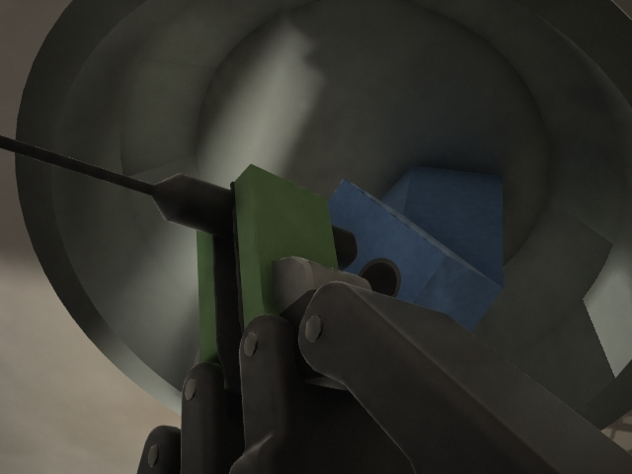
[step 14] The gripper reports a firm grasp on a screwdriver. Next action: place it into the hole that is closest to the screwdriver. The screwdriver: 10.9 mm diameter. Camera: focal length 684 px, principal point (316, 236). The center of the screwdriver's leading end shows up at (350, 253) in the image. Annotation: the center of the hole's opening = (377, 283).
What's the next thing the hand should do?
Swing the screwdriver's rear end 6.6° up in the image and 14.7° toward the camera, pivoting on its leading end. Move the screwdriver 4.2 mm down in the image. Then slide it straight in.
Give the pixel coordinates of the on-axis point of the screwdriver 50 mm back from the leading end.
(173, 197)
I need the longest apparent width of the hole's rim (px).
44 px
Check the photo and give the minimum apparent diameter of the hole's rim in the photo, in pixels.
36 px
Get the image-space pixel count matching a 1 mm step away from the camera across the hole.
3.0
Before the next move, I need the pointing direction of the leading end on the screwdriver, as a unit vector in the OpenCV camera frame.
[0.80, 0.26, 0.55]
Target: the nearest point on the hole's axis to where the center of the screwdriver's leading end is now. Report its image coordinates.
(344, 268)
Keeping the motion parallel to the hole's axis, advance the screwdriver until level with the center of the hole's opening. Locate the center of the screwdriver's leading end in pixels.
(384, 269)
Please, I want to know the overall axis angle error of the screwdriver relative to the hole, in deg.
16.1°
